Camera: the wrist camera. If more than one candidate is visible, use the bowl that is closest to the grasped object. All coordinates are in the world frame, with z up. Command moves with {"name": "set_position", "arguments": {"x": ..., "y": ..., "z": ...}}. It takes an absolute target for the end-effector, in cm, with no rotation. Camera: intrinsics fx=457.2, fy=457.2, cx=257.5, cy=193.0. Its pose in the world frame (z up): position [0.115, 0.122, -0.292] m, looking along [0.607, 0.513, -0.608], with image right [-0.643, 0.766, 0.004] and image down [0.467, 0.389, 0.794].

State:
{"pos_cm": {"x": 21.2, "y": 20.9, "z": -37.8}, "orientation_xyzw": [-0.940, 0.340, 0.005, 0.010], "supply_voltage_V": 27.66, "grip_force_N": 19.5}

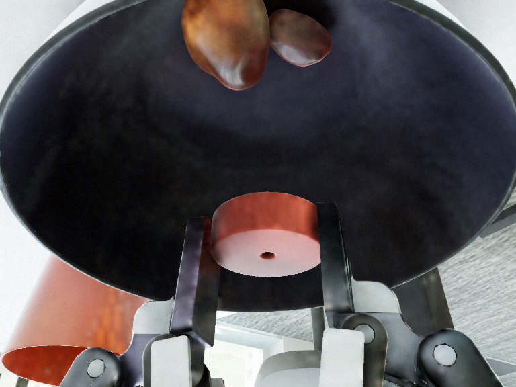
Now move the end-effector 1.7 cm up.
{"name": "set_position", "arguments": {"x": 21.2, "y": 20.9, "z": -36.1}}

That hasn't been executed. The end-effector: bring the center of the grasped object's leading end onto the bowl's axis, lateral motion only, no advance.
{"name": "set_position", "arguments": {"x": 21.4, "y": 20.7, "z": -37.8}}
